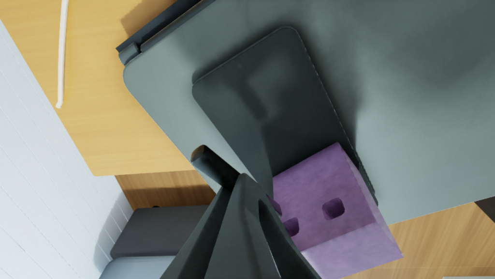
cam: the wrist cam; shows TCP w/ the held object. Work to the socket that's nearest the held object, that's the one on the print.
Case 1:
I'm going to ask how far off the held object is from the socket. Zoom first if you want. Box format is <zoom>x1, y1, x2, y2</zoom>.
<zoom>230, 179, 330, 279</zoom>
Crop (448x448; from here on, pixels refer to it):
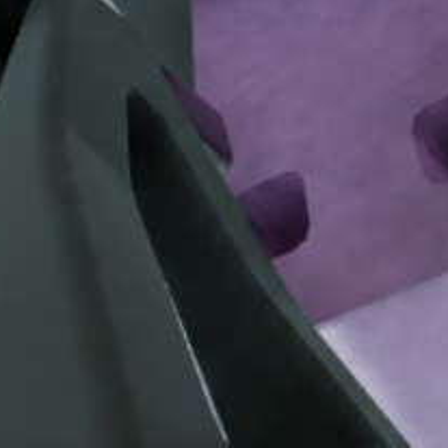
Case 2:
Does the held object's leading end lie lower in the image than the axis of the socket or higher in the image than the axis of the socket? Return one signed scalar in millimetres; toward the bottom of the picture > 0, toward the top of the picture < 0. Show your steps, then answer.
Leading end at x=203, y=152, socket at x=268, y=219
Gap along the axis ≈ 14.3 mm
Pushed straight in, it lands at x=268, y=215
Its miss has a component of 2.5 px toward the top of the picture
Scale that way ≈ 7.82 px/mm
Offset = 2.5 / 7.82 = 0.3 mm
Final answer: -0.3
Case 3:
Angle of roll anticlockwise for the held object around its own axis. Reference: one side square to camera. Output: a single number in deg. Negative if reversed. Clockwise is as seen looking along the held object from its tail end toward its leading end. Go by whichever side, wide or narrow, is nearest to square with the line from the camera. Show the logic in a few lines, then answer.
Across its leading end, its midline runs from x=176, y=168 to x=231, y=137
Square to the camera, that would run from x=183, y=181 to x=223, y=124
So it's rolled about 32° clockwise
Final answer: -32
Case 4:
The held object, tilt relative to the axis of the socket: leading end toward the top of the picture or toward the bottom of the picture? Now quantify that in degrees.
up, 5 degrees
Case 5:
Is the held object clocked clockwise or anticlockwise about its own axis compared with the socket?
anticlockwise
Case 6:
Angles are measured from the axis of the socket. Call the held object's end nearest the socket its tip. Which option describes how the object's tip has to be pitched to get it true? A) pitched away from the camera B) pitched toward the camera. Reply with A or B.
B
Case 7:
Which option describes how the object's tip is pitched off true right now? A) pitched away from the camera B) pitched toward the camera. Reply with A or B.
A
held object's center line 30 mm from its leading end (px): x=53, y=37
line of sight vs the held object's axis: 42 degrees
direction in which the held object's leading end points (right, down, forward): [0.61, 0.58, 0.53]
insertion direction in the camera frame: [0.63, 0.68, 0.37]
